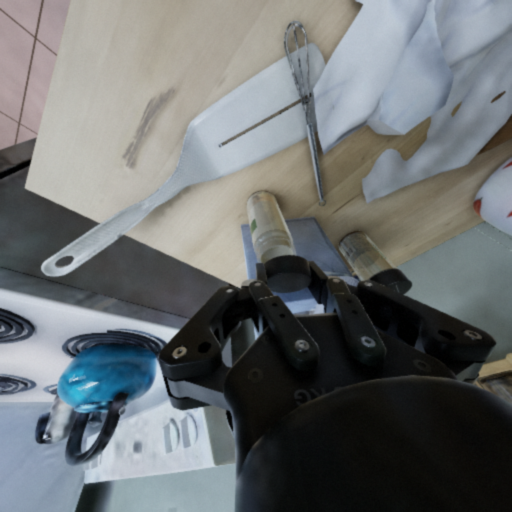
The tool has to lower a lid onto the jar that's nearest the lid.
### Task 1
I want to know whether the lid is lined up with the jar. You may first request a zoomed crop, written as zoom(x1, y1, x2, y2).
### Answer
zoom(230, 210, 330, 310)
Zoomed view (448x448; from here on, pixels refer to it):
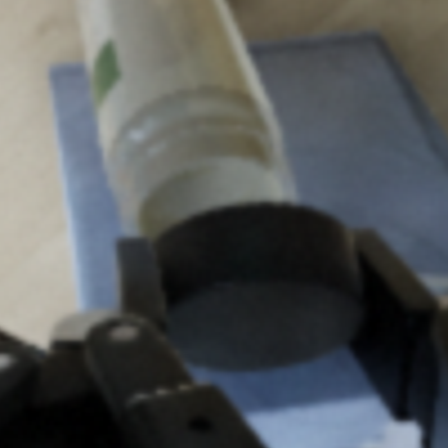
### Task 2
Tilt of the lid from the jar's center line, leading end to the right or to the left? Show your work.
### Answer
Leading end at [247, 259]
10 mm back along its center line: [253, 303]
If it were straight, that would be at [260, 297]
The difference has a component of 8.5 px to the left
At about 5.25 px/mm, that's 8.5 / 5.25 = 1.6 mm
Its back end leans asin(1.6 / 10) = 9° that way, so its leading end points to the right
So: right
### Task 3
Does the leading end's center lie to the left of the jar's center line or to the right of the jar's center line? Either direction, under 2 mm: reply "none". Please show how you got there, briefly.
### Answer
Leading end at [247, 259], jar at [212, 221]
Gap along the axis ≈ 11.6 mm
Pushed straight on, it lands at [234, 218]
Its miss has a component of 21.6 px to the right
Scale that way ≈ 4.81 px/mm
Offset = 21.6 / 4.81 = 4.5 mm
So: right
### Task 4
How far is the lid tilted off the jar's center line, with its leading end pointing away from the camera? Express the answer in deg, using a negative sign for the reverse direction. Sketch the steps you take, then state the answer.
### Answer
If it were straight, the lid would be seen about 51° from end-on
It's seen about 60° from end-on
Its back end leans 60 - 51 = 9° further from the camera, so its leading end points nearer to the camera
So: -9
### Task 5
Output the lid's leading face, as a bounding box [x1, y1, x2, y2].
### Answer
[144, 200, 353, 306]
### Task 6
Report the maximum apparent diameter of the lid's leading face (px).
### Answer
210
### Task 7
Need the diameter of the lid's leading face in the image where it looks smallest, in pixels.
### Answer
104
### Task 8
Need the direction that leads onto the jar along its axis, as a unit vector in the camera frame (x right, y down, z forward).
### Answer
[-0.13, -0.70, 0.71]
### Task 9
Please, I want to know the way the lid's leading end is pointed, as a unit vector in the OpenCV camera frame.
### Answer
[-0.02, -0.83, 0.56]
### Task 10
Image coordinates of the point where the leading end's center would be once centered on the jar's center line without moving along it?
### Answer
[224, 262]
